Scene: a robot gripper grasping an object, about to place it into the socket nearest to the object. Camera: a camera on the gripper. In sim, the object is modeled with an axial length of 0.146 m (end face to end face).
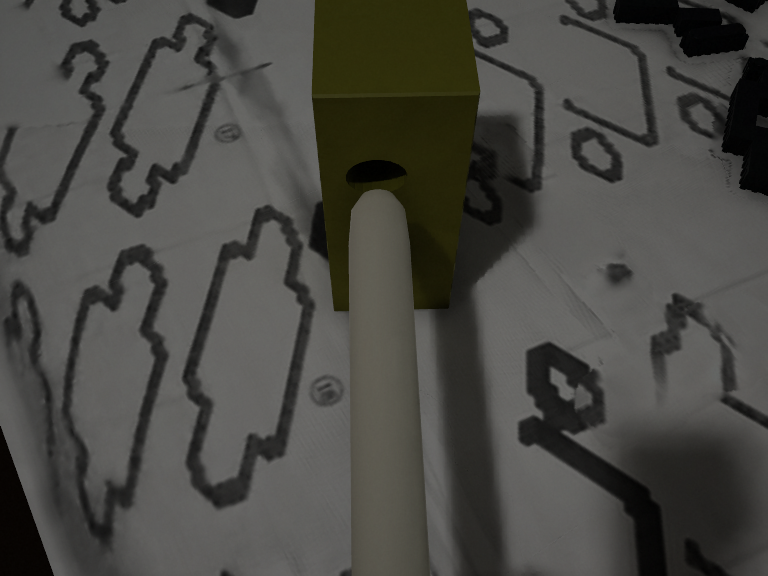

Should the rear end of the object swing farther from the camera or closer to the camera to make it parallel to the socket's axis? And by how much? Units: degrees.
Farther, 1°
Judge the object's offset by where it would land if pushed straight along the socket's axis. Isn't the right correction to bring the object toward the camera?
No
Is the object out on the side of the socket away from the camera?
No
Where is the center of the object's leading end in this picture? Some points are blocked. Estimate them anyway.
[377, 197]
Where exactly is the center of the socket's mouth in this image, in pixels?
[376, 177]
